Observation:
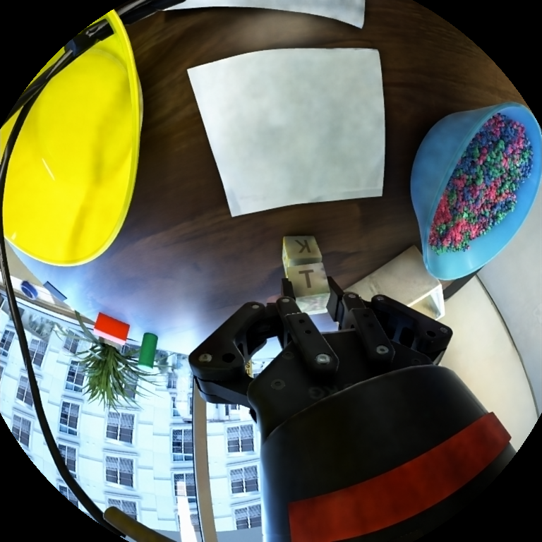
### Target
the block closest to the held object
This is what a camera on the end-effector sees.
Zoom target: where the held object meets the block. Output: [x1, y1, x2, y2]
[260, 240, 360, 340]
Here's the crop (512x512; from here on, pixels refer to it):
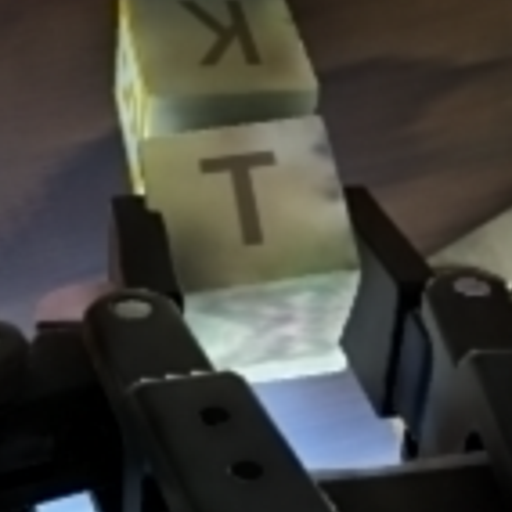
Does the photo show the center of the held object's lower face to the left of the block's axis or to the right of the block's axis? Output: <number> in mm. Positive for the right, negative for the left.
-0.4
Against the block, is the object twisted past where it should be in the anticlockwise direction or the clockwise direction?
anticlockwise
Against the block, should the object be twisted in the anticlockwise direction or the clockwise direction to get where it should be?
clockwise
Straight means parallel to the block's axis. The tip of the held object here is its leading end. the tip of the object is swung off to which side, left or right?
right
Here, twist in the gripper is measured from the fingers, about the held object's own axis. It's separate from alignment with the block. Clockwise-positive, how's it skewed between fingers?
-8°
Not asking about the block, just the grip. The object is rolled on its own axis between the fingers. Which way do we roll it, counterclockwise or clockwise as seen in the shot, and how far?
Clockwise, 8°
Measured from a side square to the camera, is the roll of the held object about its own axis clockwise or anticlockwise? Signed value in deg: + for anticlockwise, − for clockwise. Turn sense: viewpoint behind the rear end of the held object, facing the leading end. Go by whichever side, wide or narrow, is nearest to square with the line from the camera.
-6
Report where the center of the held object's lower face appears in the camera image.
[231, 183]
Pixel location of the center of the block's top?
[226, 152]
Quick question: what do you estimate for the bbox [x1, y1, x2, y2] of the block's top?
[136, 86, 323, 212]
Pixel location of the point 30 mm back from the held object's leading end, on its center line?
[259, 334]
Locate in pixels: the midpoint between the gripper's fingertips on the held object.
[233, 245]
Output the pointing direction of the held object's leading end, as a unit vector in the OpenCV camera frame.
[-0.04, -0.75, 0.66]
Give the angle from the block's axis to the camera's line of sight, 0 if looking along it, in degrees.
50°
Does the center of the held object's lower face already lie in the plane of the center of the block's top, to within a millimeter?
no
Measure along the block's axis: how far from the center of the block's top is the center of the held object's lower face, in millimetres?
5.8 mm
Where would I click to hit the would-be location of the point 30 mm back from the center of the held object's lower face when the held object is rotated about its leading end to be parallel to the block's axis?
[268, 333]
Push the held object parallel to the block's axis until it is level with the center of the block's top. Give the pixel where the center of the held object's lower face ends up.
[225, 158]
